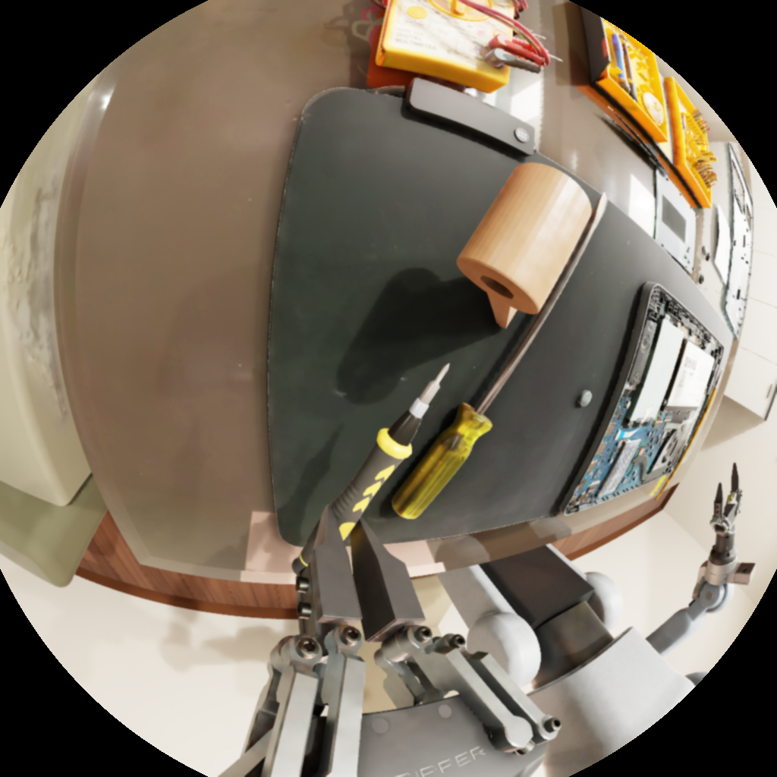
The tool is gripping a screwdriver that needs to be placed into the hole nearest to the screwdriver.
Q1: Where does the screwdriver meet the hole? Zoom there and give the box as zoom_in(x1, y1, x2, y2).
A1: zoom_in(360, 250, 560, 450)
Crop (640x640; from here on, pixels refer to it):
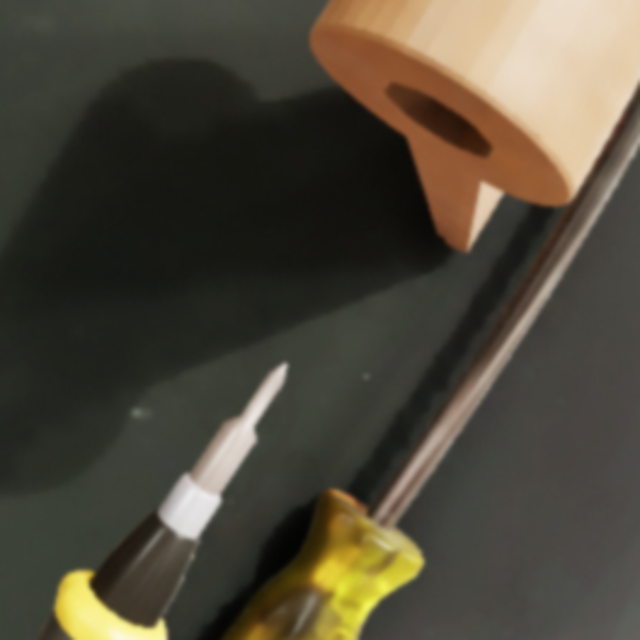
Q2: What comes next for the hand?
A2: Move the screwdriver 2 mm closer to the camera. Then guide it straight in.
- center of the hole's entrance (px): (438, 120)
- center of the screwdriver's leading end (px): (285, 363)
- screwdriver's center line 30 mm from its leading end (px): (139, 579)
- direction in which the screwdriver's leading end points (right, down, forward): [0.52, -0.81, -0.26]
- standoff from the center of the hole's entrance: 31 mm
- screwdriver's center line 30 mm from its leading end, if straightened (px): (140, 582)
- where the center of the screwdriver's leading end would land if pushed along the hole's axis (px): (436, 123)
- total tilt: 2°
